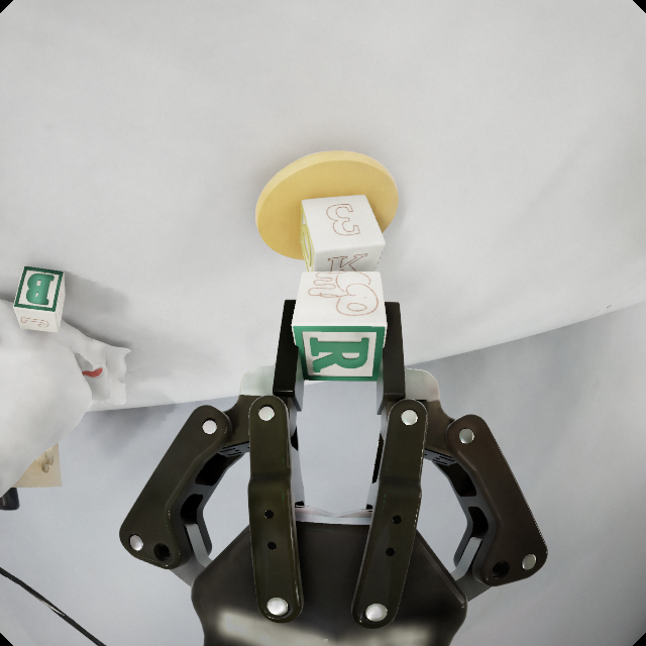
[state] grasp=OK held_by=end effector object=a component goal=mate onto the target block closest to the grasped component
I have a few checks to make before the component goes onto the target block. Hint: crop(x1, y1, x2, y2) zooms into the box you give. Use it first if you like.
crop(240, 220, 430, 410)
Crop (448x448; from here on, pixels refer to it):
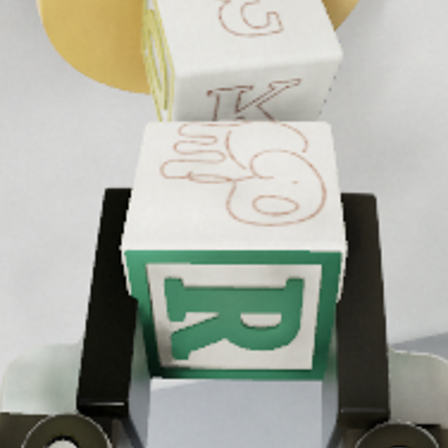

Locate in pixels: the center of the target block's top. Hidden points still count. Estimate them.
[251, 113]

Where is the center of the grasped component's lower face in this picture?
[239, 189]

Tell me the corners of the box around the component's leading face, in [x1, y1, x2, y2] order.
[145, 118, 331, 252]

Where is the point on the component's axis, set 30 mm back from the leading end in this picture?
[234, 321]

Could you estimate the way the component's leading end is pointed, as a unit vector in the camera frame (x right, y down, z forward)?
[0.07, -0.69, 0.72]

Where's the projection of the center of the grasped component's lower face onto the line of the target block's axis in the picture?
[272, 182]

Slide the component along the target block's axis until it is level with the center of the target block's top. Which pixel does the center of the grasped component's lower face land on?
[219, 119]

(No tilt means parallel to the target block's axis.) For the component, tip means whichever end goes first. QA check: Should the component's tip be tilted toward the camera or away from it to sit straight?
The tip should be tilted 26.6° toward the camera.

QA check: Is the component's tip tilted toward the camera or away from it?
The tip is tilted 26.6° away from the camera.

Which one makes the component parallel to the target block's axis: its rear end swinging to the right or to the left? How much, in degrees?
right, 10.2°

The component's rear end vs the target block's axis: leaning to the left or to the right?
left

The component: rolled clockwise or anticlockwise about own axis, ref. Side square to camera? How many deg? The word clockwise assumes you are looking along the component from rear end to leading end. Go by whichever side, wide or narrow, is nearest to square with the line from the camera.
anticlockwise, 2.3°

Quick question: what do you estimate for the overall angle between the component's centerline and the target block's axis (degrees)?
28.3°
